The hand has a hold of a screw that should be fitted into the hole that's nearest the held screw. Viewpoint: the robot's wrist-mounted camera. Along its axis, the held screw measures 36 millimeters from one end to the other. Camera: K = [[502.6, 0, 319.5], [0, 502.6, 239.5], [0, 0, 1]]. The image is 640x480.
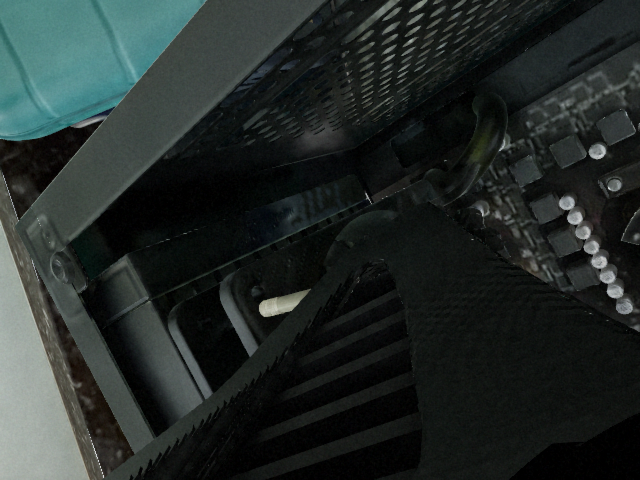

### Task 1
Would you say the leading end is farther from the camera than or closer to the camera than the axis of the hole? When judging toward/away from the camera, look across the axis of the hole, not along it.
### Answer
closer
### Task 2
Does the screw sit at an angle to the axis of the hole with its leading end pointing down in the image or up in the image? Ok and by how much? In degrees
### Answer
6.4 degrees up
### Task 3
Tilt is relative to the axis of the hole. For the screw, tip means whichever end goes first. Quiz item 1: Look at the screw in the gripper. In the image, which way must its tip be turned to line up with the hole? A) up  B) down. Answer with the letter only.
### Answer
B
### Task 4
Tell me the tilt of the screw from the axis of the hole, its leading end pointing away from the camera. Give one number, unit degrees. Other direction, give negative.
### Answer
13.1
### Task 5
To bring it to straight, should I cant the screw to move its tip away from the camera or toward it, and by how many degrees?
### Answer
Tip toward the camera, 13.1°
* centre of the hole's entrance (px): (259, 295)
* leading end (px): (264, 308)
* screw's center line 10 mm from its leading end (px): (292, 302)
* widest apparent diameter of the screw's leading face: 17 px
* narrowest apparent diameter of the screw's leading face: 14 px
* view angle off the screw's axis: 32.8 degrees
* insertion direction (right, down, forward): [-0.71, 0.40, 0.58]
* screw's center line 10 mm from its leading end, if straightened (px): (297, 292)
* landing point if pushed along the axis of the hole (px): (256, 313)
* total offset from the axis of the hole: 0.0044 m
